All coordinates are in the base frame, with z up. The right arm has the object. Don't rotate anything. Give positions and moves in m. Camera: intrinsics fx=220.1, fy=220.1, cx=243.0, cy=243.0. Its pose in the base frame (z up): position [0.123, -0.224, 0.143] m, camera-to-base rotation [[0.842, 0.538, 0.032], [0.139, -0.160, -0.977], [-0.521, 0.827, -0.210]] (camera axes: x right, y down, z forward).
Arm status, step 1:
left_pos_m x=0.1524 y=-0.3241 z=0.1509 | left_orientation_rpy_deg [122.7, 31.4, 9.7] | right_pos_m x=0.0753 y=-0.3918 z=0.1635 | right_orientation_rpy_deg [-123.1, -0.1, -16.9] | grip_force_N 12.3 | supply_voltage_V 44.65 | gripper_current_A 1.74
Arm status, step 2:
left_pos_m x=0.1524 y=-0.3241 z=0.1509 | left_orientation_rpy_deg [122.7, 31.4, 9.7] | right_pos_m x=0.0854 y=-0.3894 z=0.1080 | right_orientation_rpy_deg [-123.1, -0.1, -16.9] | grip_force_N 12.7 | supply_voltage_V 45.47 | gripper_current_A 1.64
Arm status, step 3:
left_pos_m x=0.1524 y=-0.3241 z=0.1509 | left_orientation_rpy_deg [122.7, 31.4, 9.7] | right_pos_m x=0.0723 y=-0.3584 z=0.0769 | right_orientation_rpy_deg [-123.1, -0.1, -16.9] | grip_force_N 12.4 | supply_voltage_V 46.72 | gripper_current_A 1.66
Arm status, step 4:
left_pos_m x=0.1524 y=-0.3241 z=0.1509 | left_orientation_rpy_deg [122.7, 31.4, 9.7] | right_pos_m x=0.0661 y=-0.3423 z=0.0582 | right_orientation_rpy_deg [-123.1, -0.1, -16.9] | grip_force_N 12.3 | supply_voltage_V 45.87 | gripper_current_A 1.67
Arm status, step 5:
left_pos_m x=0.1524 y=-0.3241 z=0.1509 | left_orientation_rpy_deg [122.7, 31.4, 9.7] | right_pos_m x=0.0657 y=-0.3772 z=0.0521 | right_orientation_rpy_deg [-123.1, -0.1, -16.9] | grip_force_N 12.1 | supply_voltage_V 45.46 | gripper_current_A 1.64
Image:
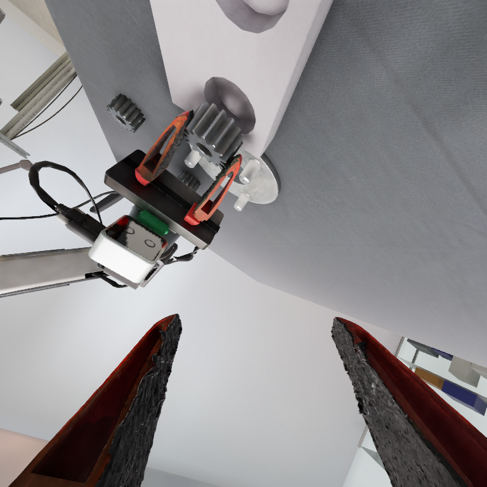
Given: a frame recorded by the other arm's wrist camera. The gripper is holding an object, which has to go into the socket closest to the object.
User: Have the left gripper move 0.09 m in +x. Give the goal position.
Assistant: x=0.2424 y=-0.3241 z=0.1509

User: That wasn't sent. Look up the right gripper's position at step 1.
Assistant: x=0.0753 y=-0.3918 z=0.1635

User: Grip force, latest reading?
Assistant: 12.1 N
